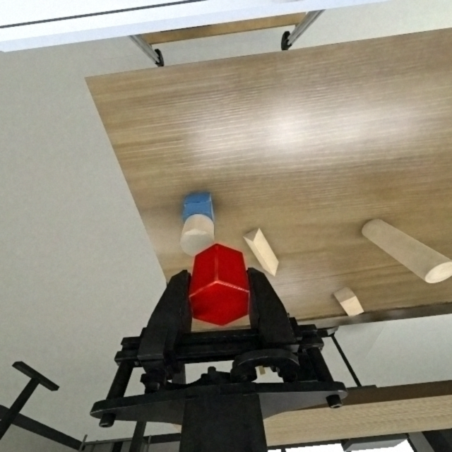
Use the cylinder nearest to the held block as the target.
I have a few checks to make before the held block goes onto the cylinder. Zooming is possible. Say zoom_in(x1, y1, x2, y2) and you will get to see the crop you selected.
zoom_in(170, 200, 310, 340)
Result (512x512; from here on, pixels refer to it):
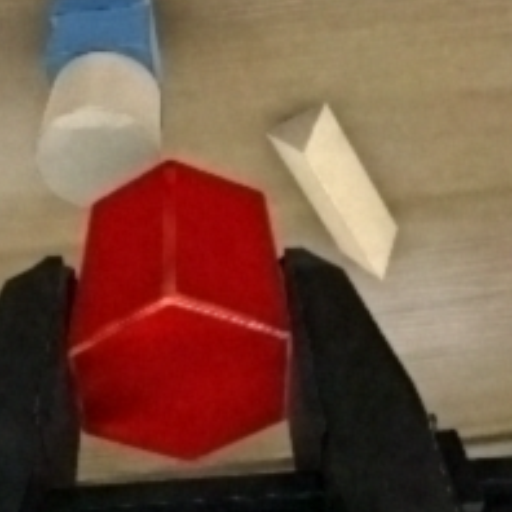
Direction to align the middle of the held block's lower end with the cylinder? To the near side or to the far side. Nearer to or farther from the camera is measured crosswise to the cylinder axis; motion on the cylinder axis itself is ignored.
near side
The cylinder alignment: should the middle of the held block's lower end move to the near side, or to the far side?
near side
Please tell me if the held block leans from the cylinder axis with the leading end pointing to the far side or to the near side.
far side
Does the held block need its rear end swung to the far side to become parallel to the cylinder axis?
yes
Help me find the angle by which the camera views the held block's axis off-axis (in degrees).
40
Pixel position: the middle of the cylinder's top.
[96, 161]
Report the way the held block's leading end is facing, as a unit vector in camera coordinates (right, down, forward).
[-0.04, -0.46, 0.89]
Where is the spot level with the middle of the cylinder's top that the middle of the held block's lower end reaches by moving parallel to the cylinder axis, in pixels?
[179, 196]
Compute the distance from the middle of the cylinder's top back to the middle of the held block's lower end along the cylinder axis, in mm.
13.8
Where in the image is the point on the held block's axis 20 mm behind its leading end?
[180, 301]
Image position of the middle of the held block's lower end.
[180, 235]
